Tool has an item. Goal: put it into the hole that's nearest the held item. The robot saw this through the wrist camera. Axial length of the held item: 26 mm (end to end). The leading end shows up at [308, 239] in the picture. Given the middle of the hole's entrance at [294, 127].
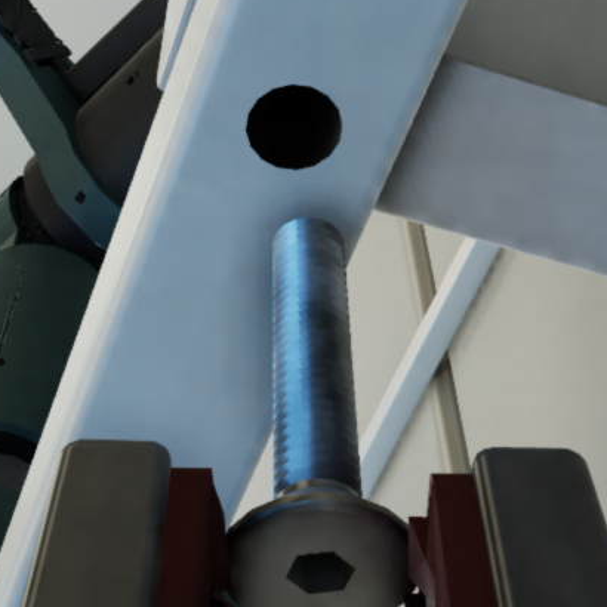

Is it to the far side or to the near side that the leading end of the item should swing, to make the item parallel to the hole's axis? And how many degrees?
far side, 7°

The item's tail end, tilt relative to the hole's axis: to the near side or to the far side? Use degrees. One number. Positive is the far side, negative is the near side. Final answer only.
7

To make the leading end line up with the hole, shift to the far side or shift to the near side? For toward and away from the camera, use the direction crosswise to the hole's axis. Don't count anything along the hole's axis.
near side

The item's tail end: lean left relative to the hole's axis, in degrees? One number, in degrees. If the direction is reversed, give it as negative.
1

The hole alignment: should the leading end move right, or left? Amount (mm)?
0 mm
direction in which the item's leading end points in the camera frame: [0.02, -0.53, 0.85]
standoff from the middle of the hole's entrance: 2 mm
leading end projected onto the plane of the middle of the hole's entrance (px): [306, 221]
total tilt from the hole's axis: 7°
